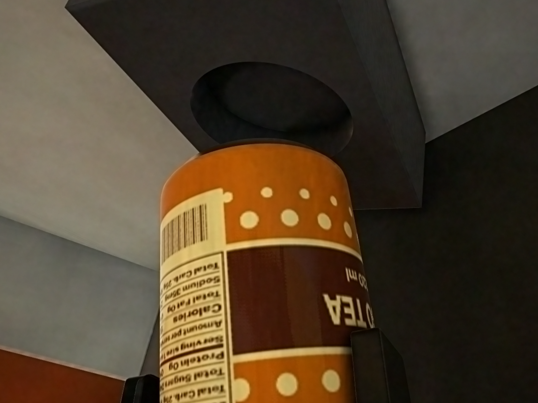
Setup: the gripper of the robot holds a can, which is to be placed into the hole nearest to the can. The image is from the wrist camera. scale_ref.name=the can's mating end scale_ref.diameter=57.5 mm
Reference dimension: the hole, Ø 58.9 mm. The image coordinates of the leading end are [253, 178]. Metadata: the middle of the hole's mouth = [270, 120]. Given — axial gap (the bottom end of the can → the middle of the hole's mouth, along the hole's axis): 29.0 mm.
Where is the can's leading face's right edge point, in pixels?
[328, 177]

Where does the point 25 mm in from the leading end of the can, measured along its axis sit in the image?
[260, 252]

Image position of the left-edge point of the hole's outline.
[190, 100]

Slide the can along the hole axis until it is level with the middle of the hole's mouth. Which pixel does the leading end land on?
[270, 107]

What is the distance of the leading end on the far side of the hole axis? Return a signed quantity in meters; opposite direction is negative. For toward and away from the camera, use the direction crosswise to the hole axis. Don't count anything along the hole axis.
-0.008

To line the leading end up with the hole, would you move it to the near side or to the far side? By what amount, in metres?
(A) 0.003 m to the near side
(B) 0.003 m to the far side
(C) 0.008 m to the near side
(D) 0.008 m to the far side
D

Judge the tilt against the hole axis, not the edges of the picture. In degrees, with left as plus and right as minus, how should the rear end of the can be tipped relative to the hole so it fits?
+16.6°
